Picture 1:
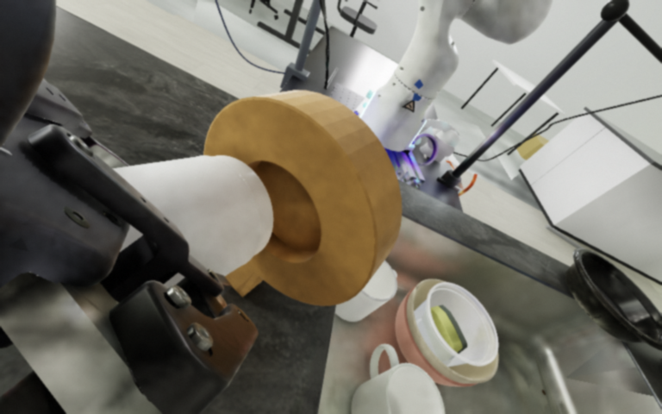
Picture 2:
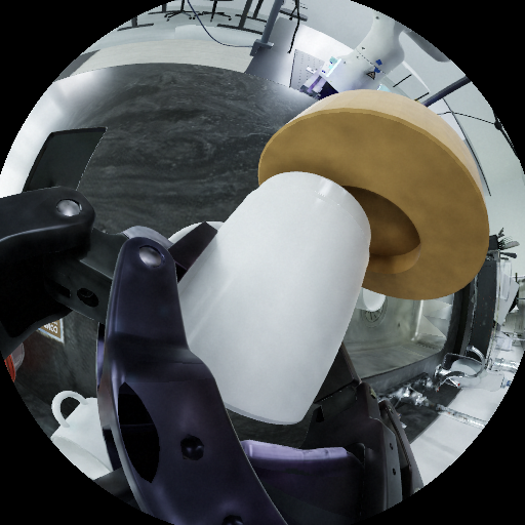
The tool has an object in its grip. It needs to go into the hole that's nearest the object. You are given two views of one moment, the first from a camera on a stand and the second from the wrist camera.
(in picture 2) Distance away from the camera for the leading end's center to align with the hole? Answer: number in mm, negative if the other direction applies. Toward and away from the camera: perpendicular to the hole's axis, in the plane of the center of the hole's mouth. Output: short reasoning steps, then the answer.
Picture 2: leading end at (310, 224), hole at (360, 237)
Picture 1: leading end at (233, 207), hole at (275, 214)
Let g be the gap along the axis, d the offset away from picture 2's camera, and s the offset to the right in picture 2
s ≈ -28.0 mm
In picture 2 it looks 5.5 mm out along the axis: 0.82 g + 0.56 d + 0.09 s = 5.5
In picture 1 it looks -18.5 mm across the axis (down is positive): 0.74 d + 0.67 s = -18.5
Solving: g = 9.5 mm, d = 0.4 mm
Final answer: -0.4

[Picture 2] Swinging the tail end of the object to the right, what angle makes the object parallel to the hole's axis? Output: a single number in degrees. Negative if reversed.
-6

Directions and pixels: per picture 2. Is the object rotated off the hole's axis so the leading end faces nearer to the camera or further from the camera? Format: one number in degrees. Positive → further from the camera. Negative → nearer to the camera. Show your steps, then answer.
If it were straight, the object would be seen about 60° from end-on
It's seen about 49° from end-on
Its tail end leans 60 - 49 = 11° nearer to the camera, so its leading end points further from the camera
Final answer: 11
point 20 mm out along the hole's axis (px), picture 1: (251, 229)
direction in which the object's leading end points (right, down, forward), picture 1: [0.44, -0.27, 0.85]
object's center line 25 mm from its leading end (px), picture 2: (291, 258)
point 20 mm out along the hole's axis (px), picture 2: (346, 266)
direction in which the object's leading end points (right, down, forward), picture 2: [0.49, -0.77, 0.41]
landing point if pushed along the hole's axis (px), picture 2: (317, 212)
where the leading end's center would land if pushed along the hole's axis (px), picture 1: (244, 201)

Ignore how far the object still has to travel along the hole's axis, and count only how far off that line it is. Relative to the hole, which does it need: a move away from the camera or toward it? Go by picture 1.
toward

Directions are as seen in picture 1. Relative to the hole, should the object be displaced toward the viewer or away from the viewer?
Toward the viewer
